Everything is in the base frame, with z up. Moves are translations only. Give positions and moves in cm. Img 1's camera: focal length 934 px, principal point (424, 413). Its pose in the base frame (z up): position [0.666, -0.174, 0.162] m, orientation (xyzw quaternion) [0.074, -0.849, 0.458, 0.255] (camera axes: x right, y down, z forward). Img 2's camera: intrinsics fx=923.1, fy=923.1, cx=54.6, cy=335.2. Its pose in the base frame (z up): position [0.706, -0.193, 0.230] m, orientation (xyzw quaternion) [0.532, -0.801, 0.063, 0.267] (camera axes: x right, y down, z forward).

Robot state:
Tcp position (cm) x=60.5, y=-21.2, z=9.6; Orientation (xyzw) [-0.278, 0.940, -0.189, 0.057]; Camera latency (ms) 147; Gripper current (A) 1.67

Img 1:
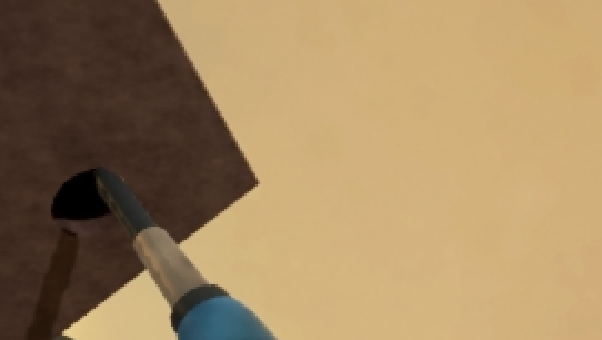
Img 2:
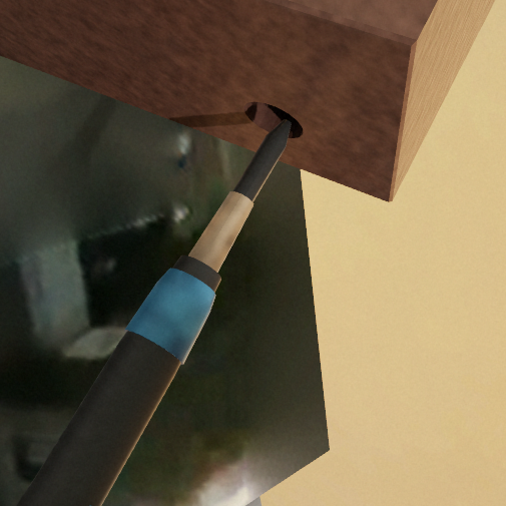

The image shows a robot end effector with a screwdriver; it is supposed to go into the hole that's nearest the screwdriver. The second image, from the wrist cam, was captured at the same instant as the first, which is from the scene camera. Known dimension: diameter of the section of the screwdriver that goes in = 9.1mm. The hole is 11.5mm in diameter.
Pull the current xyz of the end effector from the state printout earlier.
x=60.5, y=-21.2, z=9.6
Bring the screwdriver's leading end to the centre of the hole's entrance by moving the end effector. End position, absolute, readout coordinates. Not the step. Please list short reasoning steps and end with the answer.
Now at x=60.5, y=-21.2, z=9.6
Move by x=0.0, y=-0.3, z=-0.6
x: 60.5 + 0.0 = 60.5
y: -21.2 - 0.3 = -21.5
z: 9.6 - 0.6 = 9.0
So: x=60.5, y=-21.5, z=9.0
